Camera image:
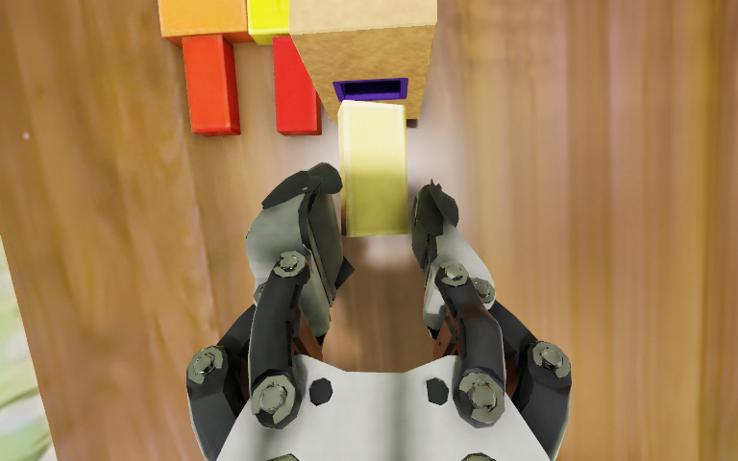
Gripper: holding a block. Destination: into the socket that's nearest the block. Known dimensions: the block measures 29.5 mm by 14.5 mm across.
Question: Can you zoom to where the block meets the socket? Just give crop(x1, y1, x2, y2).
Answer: crop(250, 20, 540, 310)
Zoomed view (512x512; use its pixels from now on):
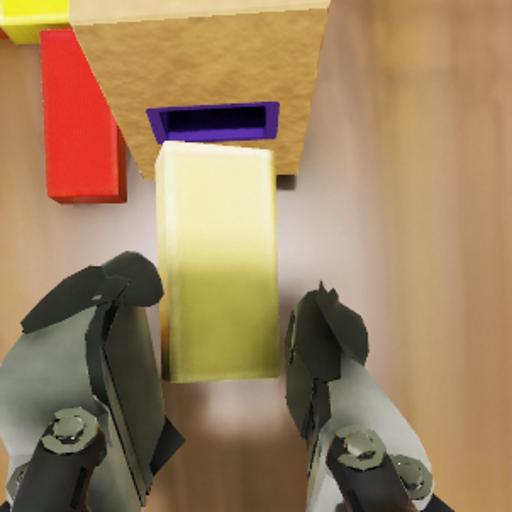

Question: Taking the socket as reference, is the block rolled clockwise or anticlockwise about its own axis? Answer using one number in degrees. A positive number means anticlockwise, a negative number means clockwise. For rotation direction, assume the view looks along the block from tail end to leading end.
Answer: -20

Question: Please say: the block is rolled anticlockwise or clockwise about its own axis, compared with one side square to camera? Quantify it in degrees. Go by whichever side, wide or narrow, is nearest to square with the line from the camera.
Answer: clockwise, 16°

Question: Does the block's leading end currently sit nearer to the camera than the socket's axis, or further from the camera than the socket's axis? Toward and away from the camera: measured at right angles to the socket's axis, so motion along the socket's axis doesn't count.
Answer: nearer

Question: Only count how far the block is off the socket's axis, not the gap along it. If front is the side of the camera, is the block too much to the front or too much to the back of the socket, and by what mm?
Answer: Too much to the front, 12.4 mm.

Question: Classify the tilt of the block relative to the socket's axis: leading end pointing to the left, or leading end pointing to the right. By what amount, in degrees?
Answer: left, 1°

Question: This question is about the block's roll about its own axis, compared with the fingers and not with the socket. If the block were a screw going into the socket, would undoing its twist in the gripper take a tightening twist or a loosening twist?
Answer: It would take a loosening twist of 18 degrees.

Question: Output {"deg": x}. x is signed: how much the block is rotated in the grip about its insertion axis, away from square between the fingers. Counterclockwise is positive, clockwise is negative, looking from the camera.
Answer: {"deg": -18}

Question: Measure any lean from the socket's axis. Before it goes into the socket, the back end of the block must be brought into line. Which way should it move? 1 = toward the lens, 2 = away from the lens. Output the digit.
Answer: 1

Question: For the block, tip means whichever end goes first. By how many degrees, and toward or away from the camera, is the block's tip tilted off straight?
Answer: 6 degrees, toward the camera.

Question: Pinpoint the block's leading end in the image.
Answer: [213, 155]

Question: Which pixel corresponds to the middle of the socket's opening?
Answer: [214, 124]

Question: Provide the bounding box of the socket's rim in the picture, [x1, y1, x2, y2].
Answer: [158, 105, 266, 141]

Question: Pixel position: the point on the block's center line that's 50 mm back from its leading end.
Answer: [218, 343]

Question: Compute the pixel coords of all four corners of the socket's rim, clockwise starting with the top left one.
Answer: [158, 111], [266, 105], [265, 136], [167, 141]

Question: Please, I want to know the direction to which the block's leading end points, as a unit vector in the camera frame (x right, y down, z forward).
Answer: [-0.03, -1.00, -0.03]

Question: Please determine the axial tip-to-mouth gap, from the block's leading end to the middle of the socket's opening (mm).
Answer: 16.2 mm

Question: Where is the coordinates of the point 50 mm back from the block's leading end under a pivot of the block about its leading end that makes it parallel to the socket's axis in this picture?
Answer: [214, 341]

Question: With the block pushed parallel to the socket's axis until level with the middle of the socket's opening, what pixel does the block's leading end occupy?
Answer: [213, 97]
